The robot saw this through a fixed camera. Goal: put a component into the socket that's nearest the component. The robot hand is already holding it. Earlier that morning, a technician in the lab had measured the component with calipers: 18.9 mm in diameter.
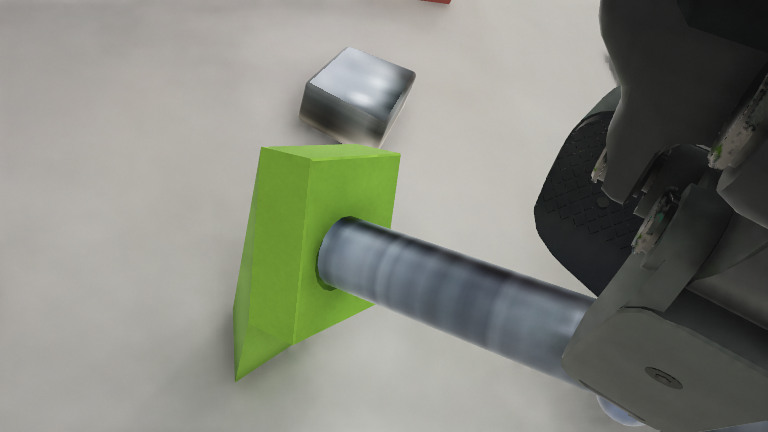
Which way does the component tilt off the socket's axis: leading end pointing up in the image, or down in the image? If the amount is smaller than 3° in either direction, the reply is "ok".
ok
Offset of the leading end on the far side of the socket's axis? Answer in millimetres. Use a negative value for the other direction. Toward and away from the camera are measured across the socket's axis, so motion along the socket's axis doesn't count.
-3.0
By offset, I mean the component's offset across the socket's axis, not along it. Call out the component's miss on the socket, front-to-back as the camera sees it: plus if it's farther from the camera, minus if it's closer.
-3.0 mm
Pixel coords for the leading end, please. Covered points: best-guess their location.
[335, 248]
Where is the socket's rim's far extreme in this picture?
[357, 262]
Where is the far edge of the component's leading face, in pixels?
[352, 254]
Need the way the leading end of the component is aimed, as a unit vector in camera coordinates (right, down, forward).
[-0.82, -0.26, 0.51]
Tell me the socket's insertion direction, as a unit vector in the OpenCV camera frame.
[-0.83, -0.24, 0.51]
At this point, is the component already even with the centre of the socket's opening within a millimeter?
Yes
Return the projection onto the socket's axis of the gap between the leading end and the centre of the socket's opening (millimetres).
0.2
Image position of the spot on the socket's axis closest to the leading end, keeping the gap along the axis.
[339, 256]
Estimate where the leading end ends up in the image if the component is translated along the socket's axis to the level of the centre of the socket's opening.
[335, 248]
